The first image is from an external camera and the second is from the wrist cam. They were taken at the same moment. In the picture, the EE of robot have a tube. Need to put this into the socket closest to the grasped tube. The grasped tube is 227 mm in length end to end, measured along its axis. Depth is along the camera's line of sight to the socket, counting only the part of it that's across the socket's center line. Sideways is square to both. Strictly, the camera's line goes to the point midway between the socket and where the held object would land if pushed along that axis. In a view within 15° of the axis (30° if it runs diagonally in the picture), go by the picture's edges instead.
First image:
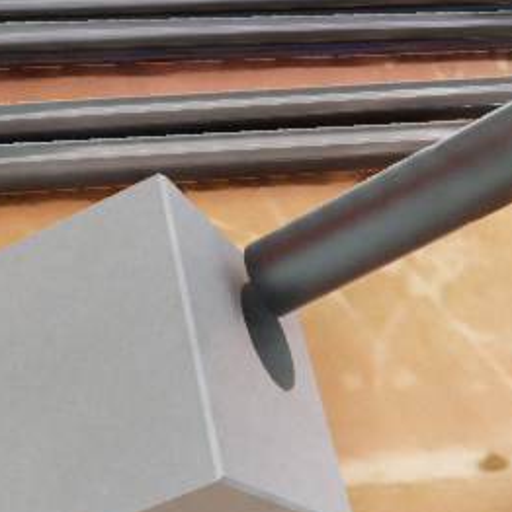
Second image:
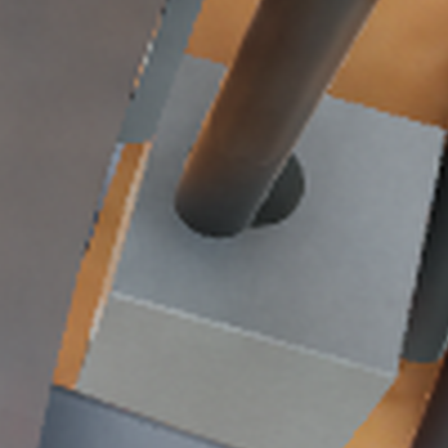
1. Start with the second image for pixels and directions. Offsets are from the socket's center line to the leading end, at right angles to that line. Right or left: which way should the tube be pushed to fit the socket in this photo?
It should be pushed to the right.

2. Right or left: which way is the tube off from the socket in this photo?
It's off to the left.

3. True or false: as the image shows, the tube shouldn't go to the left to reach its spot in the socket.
True

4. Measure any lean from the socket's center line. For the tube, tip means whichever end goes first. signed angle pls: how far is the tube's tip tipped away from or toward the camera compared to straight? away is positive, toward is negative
+7°

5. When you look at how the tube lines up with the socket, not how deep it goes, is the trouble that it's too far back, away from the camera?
No

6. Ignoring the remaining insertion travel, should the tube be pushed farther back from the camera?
Yes.
